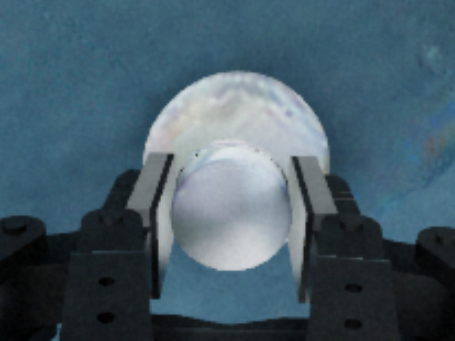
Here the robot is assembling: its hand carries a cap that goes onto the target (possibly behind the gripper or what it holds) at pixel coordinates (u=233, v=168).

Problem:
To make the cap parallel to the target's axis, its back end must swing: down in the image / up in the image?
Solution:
up
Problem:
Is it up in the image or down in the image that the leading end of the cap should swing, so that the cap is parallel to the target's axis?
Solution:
down
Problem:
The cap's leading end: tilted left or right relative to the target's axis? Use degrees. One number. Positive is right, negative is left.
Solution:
1
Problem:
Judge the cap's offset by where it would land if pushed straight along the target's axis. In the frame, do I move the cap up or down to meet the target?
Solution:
up
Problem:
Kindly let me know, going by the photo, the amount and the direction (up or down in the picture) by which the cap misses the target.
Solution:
Down, 4.2 mm
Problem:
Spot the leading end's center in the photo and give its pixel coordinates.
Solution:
(232, 190)
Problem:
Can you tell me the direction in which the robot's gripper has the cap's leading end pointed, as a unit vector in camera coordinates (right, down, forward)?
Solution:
[0.04, -0.28, 0.96]
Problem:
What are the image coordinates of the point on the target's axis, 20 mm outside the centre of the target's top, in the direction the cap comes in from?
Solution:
(233, 173)
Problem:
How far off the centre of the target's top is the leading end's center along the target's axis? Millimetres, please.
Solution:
Unclear from nearly end-on: roughly 12 to 32 mm. A look from the side would settle it.
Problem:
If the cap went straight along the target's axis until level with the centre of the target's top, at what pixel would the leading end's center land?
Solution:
(232, 181)
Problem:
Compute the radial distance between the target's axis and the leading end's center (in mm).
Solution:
4.2
